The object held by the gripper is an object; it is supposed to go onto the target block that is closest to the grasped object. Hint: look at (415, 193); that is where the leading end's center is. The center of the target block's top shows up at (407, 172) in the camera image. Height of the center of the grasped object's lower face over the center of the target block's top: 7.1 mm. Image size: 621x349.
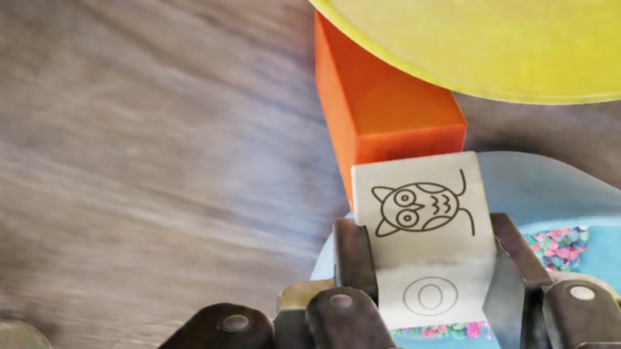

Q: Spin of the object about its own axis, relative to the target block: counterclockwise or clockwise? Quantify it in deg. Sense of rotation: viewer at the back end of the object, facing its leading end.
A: 10° counterclockwise

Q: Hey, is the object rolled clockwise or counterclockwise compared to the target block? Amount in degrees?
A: 10° counterclockwise

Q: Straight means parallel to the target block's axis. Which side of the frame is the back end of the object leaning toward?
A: Left

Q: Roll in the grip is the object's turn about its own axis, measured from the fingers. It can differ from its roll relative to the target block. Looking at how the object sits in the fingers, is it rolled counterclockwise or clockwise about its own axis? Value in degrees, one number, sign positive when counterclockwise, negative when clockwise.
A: 10

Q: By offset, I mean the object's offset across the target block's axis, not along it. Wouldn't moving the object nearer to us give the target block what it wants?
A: Yes

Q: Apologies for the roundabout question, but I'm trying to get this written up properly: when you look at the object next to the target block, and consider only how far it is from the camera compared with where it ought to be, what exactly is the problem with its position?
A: It's too far from the camera

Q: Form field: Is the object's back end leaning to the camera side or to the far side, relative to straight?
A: The back end leans 3° to the far side.

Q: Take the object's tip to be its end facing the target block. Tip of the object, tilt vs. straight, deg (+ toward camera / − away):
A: 3°
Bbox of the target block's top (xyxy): [351, 123, 469, 216]
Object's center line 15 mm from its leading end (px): (422, 243)
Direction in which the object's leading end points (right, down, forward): [-0.02, -0.78, 0.63]
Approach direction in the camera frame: [-0.16, -0.69, 0.70]
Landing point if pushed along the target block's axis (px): (408, 174)
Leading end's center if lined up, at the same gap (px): (415, 191)
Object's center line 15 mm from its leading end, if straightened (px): (432, 238)
